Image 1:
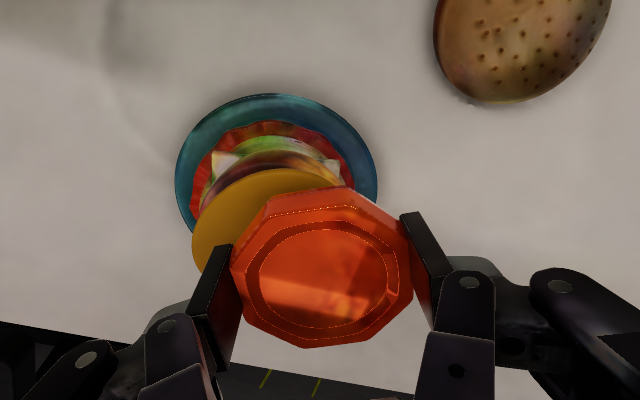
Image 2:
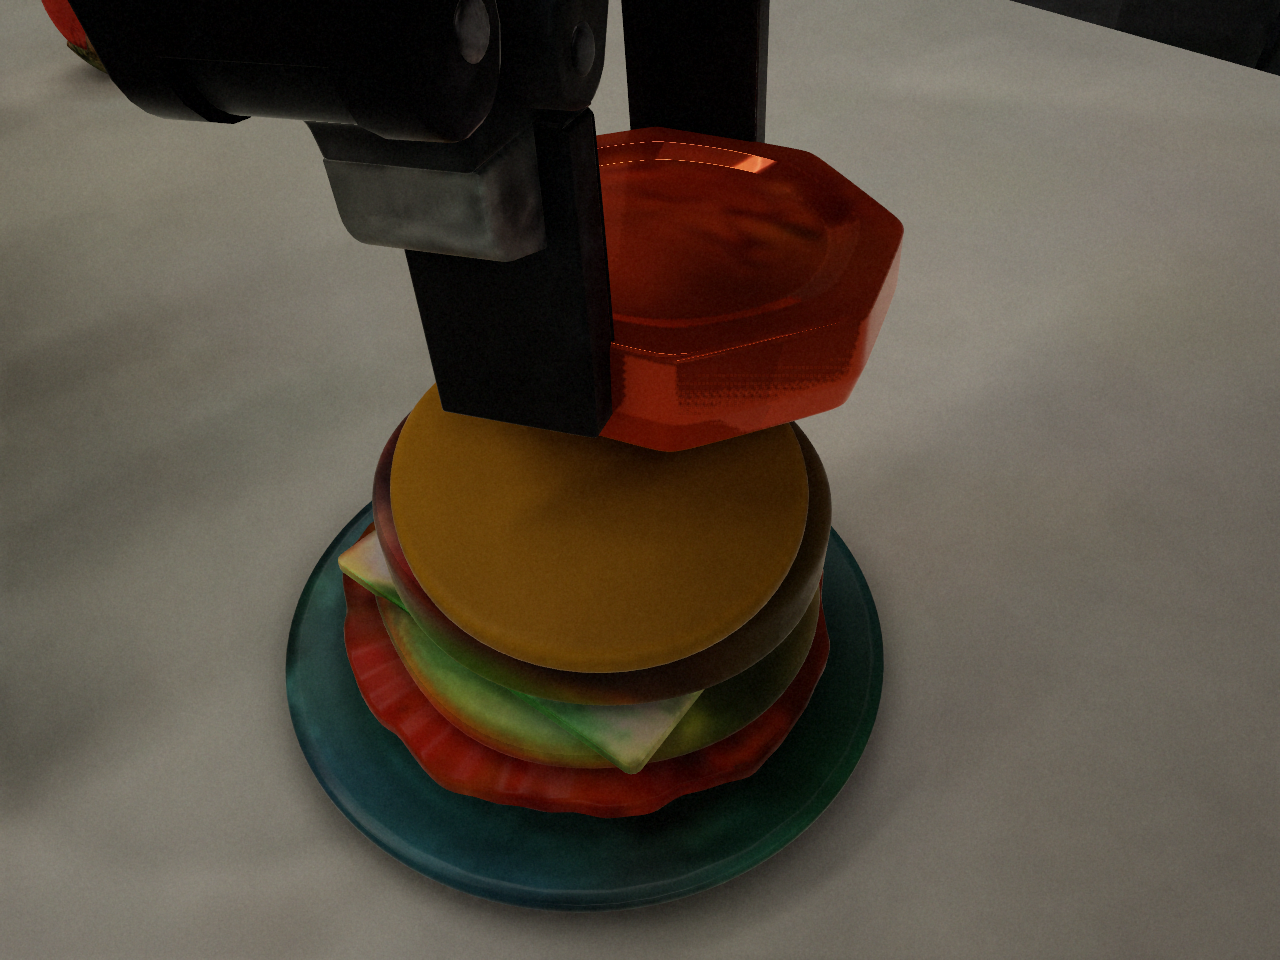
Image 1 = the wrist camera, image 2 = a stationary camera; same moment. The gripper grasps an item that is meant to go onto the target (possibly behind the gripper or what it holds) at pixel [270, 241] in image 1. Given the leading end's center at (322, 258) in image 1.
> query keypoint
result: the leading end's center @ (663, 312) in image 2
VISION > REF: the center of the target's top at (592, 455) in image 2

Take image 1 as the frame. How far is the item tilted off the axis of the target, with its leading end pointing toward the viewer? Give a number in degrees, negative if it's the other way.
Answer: 0

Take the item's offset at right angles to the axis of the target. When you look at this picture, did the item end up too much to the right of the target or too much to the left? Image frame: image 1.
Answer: right

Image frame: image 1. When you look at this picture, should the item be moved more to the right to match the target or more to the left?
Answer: left

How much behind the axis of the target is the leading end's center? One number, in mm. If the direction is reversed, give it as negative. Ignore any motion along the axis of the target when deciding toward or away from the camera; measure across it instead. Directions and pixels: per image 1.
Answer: -2.1

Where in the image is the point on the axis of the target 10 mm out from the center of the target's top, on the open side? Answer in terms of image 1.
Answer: (268, 257)

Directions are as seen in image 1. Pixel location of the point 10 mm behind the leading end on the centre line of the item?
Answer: (323, 276)

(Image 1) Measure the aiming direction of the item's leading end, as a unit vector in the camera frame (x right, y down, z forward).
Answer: [-0.03, -0.48, 0.88]

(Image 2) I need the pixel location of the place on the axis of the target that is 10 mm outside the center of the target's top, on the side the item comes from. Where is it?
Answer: (591, 400)

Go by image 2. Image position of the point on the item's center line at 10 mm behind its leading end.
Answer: (665, 252)

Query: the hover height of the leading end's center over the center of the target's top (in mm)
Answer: 12.7 mm

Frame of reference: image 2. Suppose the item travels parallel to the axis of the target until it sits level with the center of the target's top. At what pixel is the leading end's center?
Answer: (660, 381)

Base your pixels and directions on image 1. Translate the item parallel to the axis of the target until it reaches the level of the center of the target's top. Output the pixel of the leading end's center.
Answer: (321, 239)
